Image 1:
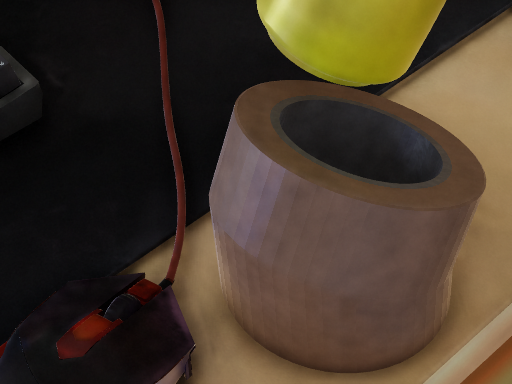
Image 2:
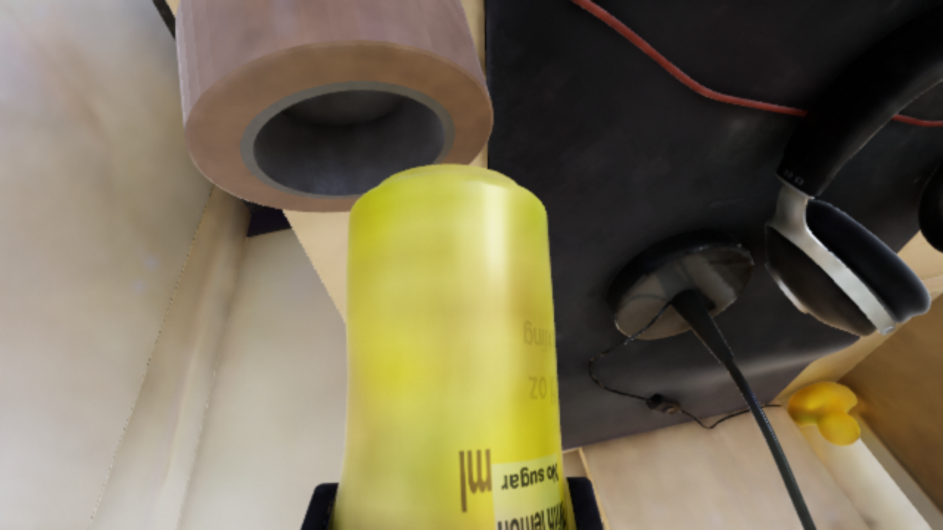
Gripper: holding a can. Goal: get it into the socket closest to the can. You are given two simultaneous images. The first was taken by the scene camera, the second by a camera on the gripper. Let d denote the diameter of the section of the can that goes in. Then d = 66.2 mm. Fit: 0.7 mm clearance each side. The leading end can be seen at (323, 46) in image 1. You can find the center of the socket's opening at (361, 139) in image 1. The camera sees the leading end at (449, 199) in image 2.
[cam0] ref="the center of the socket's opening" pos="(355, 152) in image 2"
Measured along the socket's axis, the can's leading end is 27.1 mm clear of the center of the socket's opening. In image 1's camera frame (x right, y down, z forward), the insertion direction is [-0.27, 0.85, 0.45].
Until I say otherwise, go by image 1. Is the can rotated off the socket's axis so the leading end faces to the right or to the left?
left
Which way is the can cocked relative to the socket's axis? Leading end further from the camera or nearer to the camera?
further
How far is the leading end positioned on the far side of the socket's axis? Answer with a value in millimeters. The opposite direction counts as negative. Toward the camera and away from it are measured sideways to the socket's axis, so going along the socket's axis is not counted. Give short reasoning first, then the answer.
Image 1: leading end at (323, 46), socket at (361, 139)
Image 2: leading end at (449, 199), socket at (355, 152)
Let g be the gap along the axis, d the offset away from image 1's camera, and s the offset to the right in image 1
s ≈ -25.8 mm
In image 1 it looks 29.9 mm out along the axis: 0.92 g + 0.39 d + 0.01 s = 29.9
In image 2 it looks 28.0 mm across the axis (right is positive): 0.67 d - 0.74 s = 28.0
Solving: g = 27.1 mm, d = 13.3 mm
Answer: 13.3
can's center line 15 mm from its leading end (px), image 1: (340, 16)
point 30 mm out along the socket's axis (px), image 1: (384, 71)
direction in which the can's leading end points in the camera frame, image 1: [-0.40, 0.72, 0.57]
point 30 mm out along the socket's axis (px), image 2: (370, 228)
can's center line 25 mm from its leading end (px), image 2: (449, 268)
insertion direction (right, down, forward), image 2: [-0.24, -0.94, 0.24]
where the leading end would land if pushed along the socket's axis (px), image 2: (432, 131)
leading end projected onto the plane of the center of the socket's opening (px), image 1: (304, 107)
